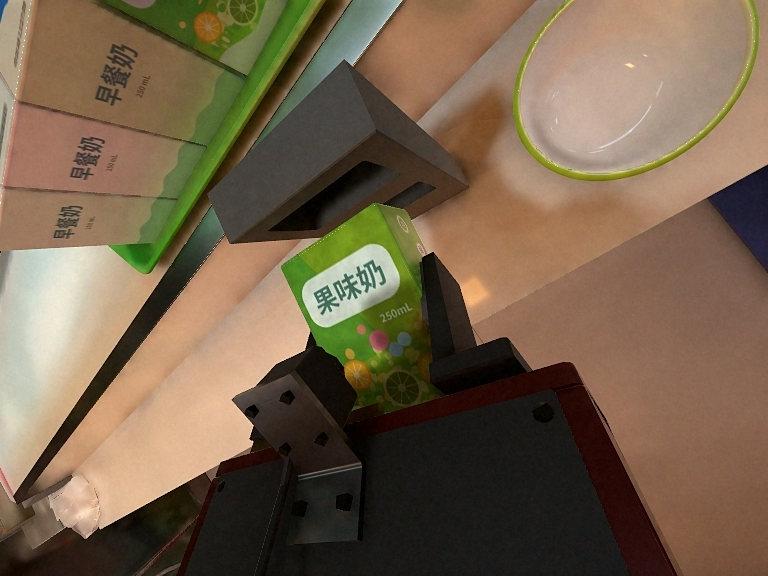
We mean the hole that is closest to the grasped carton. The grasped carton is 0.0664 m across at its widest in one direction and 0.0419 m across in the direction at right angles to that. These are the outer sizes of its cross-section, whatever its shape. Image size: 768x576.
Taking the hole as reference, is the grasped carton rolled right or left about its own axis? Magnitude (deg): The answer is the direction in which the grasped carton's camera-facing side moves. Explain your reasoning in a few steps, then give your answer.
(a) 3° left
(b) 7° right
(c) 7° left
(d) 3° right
Across its leading end, its midline runs from (303, 262) to (392, 204)
Matched to the hole, that would run from (305, 262) to (390, 204)
So it's rolled about 3° right
So: d
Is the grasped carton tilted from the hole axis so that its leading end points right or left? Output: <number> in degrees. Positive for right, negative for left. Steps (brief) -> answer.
Leading end at (343, 236)
50 mm back along its center line: (383, 318)
If it were straight, that would be at (381, 318)
The difference has a component of 2.4 px right
At about 1.83 px/mm, that's 2.4 / 1.83 = 1.3 mm
Its rear end leans asin(1.3 / 50) = 1° that way, so its leading end points left
So: -1
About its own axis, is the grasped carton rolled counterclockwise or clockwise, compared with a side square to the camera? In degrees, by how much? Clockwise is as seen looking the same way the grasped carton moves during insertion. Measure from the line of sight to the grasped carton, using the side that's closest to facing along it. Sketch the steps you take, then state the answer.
Across its leading end, its midline runs from (303, 262) to (392, 204)
Square to the camera, that would run from (290, 261) to (396, 211)
So it's rolled about 28° counterclockwise
So: counterclockwise, 28°
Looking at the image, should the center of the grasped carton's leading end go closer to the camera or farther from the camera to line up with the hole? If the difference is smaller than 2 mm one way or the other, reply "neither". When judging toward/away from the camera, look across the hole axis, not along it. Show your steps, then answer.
Leading end at (343, 236), hole at (335, 202)
Gap along the axis ≈ 17.3 mm
Pushed straight in, it lands at (330, 207)
Its miss has a component of 2.7 px farther from the camera
Scale that way ≈ 0.6 px/mm
Offset = 2.7 / 0.6 = 4.5 mm
So: closer
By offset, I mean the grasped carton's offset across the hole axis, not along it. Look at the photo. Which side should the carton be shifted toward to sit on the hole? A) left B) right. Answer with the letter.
B
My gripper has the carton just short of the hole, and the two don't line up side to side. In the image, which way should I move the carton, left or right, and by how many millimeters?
Right, 3.5 mm
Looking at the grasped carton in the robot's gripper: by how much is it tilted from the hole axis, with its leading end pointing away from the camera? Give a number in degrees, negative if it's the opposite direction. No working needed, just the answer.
2
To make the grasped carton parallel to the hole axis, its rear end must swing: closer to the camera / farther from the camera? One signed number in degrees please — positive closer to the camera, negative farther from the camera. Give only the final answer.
-2
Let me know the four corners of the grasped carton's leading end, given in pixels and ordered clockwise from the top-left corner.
(278, 265), (374, 200), (405, 208), (323, 259)
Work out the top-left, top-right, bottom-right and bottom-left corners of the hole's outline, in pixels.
(265, 232), (364, 159), (402, 173), (317, 230)
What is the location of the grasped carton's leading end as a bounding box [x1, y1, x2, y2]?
[278, 200, 405, 265]
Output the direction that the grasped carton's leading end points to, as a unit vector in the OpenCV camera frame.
[-0.44, -0.90, 0.03]
